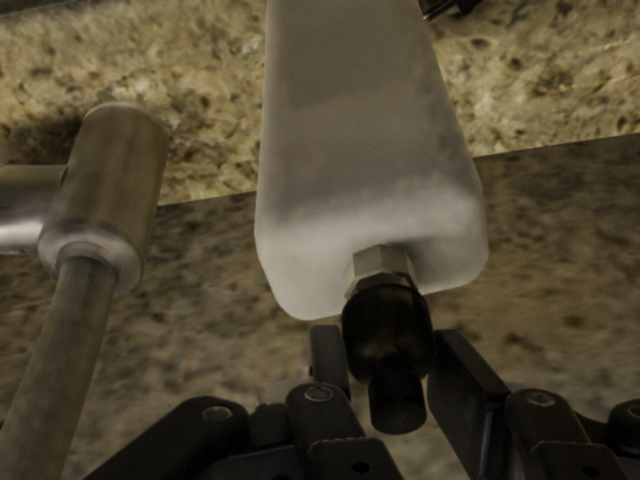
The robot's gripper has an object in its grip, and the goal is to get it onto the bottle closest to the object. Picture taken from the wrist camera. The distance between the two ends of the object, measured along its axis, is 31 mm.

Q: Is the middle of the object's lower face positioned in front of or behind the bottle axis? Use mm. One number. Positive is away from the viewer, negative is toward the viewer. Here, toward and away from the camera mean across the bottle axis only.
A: 1.9

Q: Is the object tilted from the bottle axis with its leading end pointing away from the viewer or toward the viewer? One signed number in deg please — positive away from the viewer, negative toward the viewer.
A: -2

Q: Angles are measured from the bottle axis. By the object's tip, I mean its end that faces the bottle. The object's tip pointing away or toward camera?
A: toward

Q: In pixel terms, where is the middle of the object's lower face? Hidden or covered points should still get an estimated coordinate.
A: (384, 315)

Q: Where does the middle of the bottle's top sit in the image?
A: (381, 294)

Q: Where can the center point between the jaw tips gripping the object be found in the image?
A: (384, 362)

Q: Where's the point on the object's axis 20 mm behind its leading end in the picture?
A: (393, 380)

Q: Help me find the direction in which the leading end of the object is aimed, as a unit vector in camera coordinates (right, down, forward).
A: [-0.04, -0.71, 0.70]

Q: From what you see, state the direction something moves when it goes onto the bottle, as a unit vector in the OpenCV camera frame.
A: [-0.03, -0.69, 0.73]

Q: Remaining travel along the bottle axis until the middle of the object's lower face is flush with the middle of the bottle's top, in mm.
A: 5.8 mm

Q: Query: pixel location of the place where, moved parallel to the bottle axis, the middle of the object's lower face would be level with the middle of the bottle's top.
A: (382, 298)

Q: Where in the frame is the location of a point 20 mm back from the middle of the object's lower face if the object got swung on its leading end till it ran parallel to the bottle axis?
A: (393, 379)

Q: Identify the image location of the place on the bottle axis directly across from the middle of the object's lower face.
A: (383, 310)
